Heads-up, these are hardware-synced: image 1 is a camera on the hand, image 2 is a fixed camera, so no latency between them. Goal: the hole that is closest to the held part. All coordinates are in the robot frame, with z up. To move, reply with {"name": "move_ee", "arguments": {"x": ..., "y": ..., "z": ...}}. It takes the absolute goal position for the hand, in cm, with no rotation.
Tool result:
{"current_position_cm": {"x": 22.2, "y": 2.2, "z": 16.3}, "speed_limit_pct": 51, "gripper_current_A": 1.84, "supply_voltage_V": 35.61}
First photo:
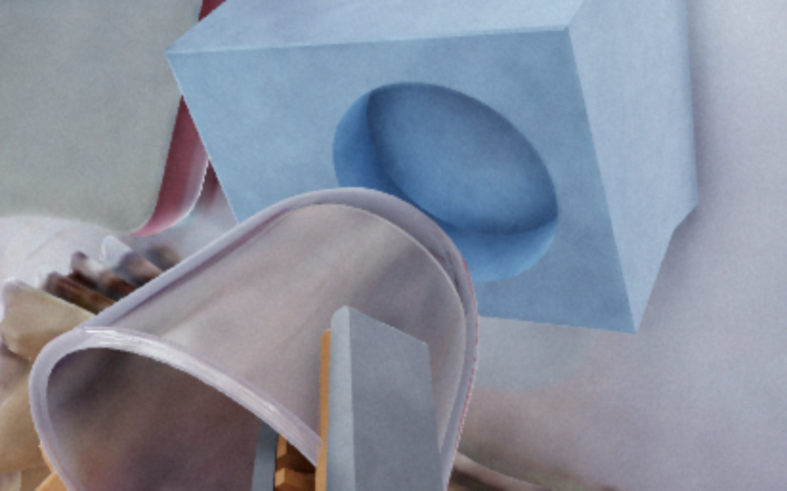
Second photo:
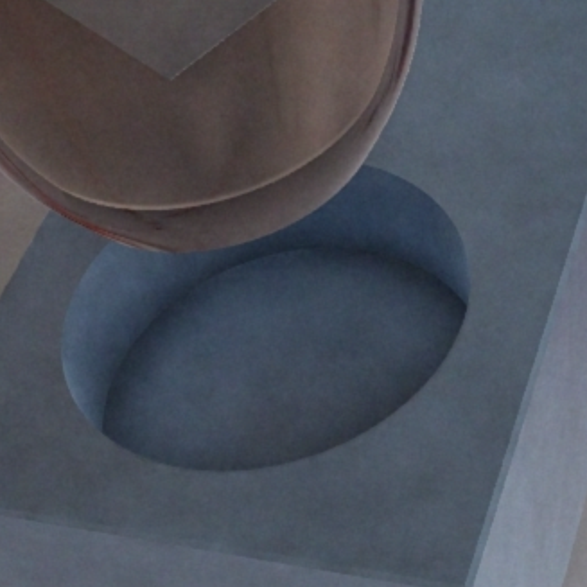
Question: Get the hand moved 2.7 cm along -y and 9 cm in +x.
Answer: {"name": "move_ee", "arguments": {"x": 31.2, "y": -0.5, "z": 16.3}}
